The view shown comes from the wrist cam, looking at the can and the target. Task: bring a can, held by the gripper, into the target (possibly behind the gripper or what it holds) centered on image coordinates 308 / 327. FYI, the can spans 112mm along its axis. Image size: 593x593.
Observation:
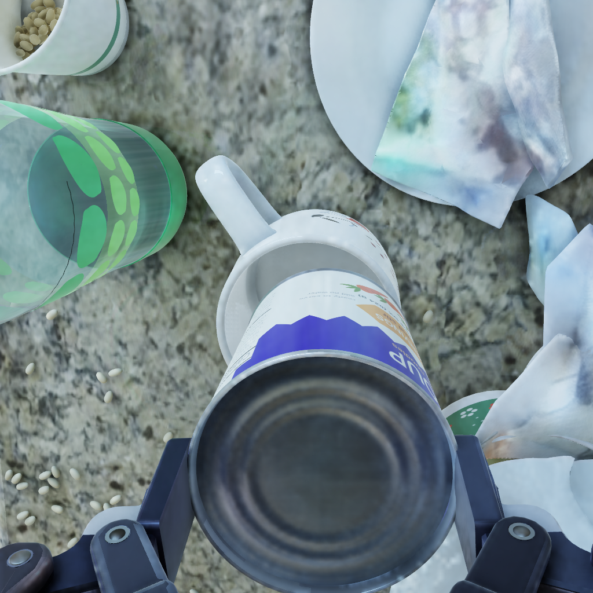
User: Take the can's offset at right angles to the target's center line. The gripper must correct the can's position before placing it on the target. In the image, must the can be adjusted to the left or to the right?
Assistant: To the left

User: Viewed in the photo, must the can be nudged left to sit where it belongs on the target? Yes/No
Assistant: Yes

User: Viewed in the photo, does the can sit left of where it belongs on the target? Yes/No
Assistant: No

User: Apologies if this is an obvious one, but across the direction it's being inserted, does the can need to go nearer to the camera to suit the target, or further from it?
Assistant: nearer
